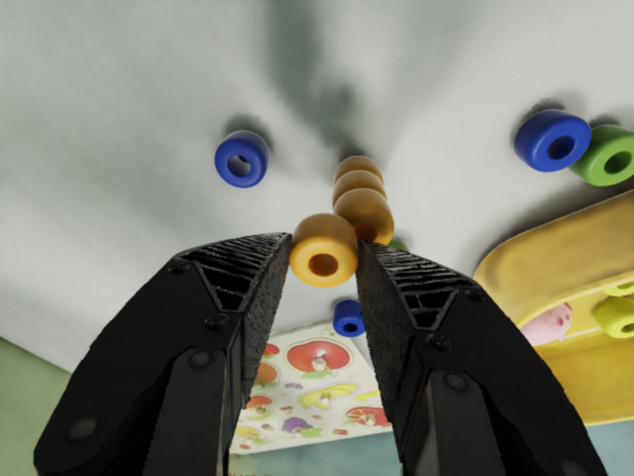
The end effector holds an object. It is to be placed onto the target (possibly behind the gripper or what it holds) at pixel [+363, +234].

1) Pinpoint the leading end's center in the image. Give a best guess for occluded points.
(324, 236)
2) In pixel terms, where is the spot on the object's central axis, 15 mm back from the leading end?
(323, 258)
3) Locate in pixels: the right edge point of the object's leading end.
(354, 235)
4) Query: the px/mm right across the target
2.3
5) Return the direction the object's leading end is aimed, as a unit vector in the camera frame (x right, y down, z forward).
[0.05, -0.59, 0.81]
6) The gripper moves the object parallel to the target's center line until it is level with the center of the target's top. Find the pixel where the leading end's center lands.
(324, 235)
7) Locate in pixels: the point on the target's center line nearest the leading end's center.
(363, 235)
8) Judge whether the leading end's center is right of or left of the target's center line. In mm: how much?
left, 17.3 mm
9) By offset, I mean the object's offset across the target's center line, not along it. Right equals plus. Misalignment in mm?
-17.3 mm
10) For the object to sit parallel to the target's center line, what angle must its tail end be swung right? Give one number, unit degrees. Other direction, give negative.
0.3
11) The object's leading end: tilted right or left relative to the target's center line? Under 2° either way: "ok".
ok
